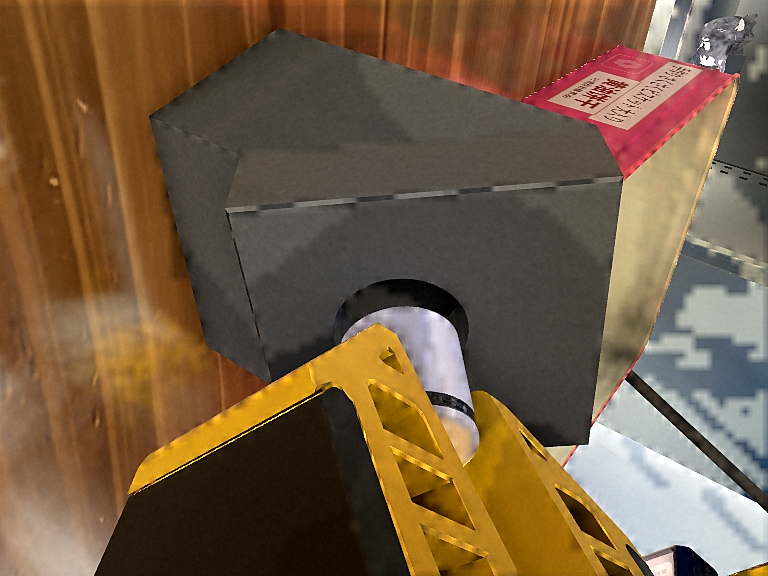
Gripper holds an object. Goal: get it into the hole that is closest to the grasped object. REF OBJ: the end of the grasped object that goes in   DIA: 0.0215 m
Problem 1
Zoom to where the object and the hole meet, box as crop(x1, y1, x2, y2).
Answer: crop(250, 170, 540, 460)
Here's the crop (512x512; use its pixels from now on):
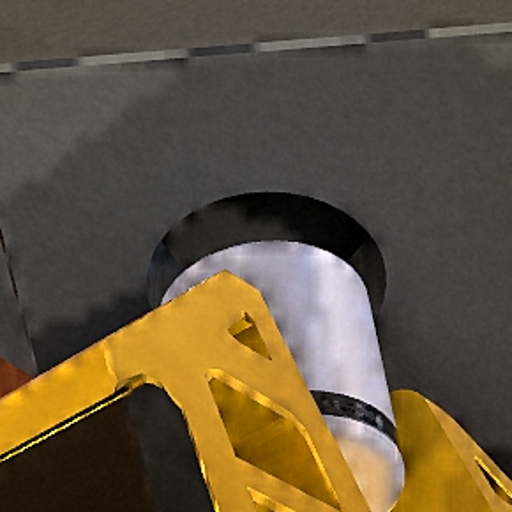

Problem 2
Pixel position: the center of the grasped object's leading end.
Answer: [262, 309]

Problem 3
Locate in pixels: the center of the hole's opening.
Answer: [266, 286]

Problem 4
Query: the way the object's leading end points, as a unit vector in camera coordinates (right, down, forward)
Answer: [-0.09, -0.71, 0.70]

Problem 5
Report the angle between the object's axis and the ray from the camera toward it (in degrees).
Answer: 50°

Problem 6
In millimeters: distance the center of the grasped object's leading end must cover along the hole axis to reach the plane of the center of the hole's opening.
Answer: 5.4 mm

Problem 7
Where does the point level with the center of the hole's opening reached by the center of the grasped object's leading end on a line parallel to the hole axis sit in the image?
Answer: [261, 274]

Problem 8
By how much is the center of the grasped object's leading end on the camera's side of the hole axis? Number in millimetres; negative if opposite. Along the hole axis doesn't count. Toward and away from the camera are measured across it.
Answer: 1.7

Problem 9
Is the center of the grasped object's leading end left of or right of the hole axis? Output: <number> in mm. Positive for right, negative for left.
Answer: -0.5

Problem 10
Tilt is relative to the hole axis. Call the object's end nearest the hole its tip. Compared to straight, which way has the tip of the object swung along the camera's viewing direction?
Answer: Toward the camera
